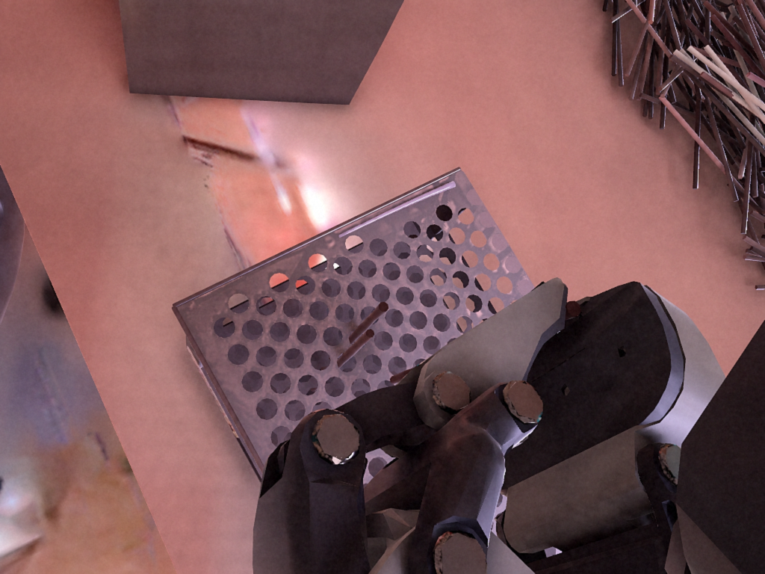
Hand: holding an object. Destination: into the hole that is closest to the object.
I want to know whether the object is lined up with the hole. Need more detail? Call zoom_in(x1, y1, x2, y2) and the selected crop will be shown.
zoom_in(350, 340, 450, 440)
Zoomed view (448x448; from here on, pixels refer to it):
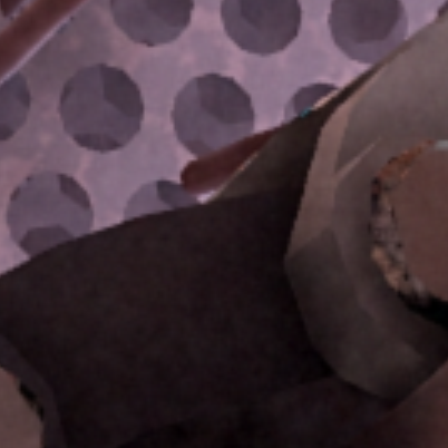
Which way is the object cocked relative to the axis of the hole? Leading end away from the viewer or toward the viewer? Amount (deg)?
2 degrees toward
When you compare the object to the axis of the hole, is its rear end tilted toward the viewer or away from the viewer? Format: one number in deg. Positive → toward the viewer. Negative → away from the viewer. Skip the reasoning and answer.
-2
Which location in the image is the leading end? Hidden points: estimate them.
(197, 179)
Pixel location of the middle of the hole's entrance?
(164, 224)
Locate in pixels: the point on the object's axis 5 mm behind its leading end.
(217, 171)
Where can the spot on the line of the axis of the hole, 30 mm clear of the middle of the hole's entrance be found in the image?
(274, 185)
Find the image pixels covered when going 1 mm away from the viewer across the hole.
10.6
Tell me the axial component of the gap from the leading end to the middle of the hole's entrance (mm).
11.2
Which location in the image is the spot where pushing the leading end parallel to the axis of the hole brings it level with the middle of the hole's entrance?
(160, 193)
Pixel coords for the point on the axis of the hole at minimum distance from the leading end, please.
(202, 211)
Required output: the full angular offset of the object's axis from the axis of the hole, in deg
2
